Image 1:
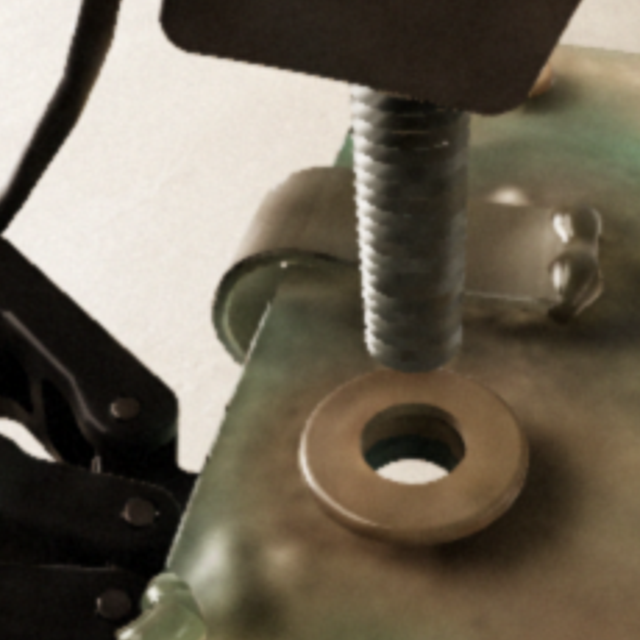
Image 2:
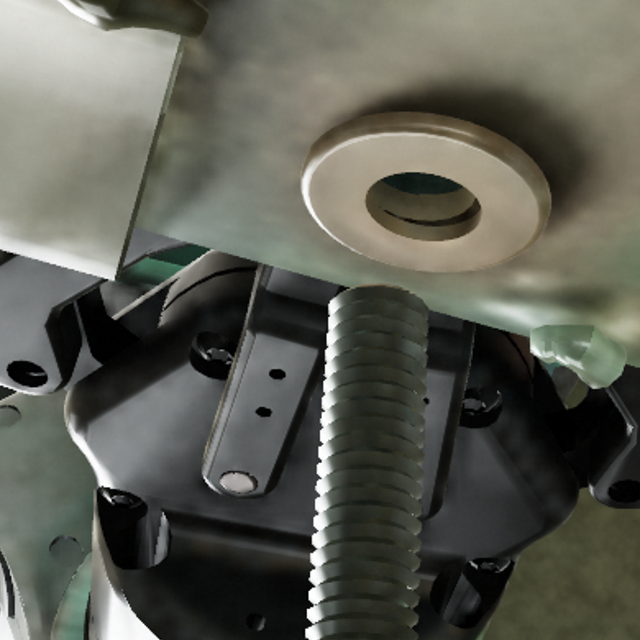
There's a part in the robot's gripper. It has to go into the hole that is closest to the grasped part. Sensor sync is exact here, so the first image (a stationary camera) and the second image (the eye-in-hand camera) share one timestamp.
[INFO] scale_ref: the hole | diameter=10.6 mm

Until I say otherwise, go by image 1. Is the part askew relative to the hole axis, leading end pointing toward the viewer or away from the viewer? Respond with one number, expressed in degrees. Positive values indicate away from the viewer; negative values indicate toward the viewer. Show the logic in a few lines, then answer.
Leading end at (414, 342)
20 mm back along its center line: (411, 177)
If it were straight, that would be at (414, 163)
The difference has a component of 12.1 px toward the viewer
At about 6.27 px/mm, that's 12.1 / 6.27 = 1.9 mm
Its rear end leans asin(1.9 / 20) = 5° that way, so its leading end points away from the viewer
Answer: 5

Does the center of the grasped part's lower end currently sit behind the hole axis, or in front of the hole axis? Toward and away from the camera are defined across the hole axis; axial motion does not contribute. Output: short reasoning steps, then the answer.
Image 1: leading end at (414, 342), hole at (413, 441)
Image 2: leading end at (379, 303), hole at (423, 207)
Let g be the gap along the axis, d the offset away from image 1's camera, and s the offset to the right in image 1
s ≈ 0.1 mm
In image 1 it looks 9.6 mm out along the axis: 0.67 g + 0.75 d = 9.6
In image 2 it looks -2.6 mm across the axis (right is positive): -1.0 d + 0.07 s = -2.6
Solving: g = 11.4 mm, d = 2.6 mm
Answer: Behind

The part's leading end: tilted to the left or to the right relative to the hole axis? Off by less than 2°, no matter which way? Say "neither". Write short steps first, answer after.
Leading end at (414, 342)
20 mm back along its center line: (411, 177)
If it were straight, that would be at (414, 163)
The difference has a component of 2.6 px to the left
At about 12.45 px/mm, that's 2.6 / 12.45 = 0.2 mm
Its rear end leans asin(0.2 / 20) = 1° that way, so its leading end points to the right
Answer: neither
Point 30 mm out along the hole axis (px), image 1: (413, 195)
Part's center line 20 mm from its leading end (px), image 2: (368, 510)
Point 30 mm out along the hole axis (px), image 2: (379, 496)
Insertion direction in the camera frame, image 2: [0.11, -0.87, 0.48]
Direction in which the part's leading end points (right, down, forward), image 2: [0.02, -0.89, 0.46]
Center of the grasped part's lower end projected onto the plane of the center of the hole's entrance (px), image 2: (396, 201)
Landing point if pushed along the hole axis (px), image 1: (414, 423)
